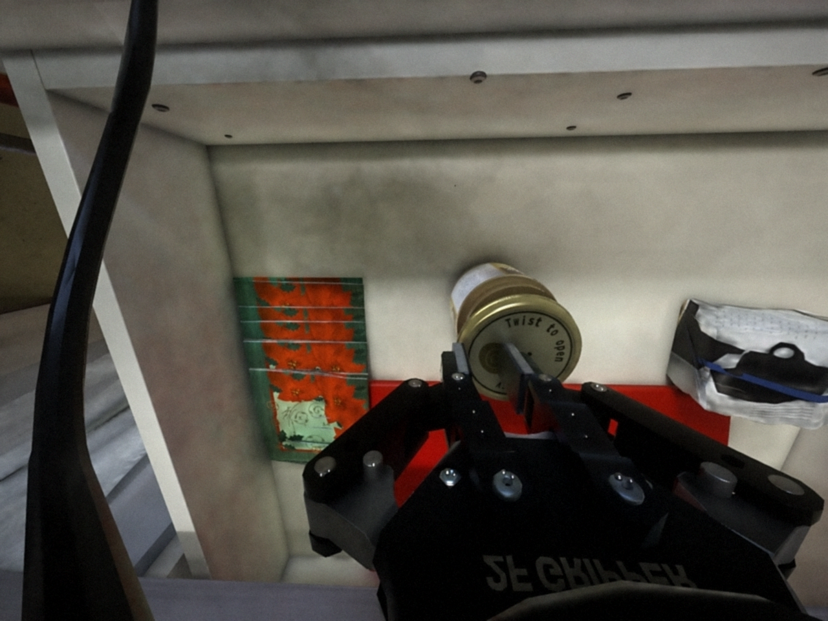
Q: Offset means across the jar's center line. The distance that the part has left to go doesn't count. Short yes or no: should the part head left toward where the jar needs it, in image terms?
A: No

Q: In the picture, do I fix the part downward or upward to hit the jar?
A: Fix it upward in the picture.

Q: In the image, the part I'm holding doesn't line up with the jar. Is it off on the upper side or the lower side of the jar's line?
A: lower

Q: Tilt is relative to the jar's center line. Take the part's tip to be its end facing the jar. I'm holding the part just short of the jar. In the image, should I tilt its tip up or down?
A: Down
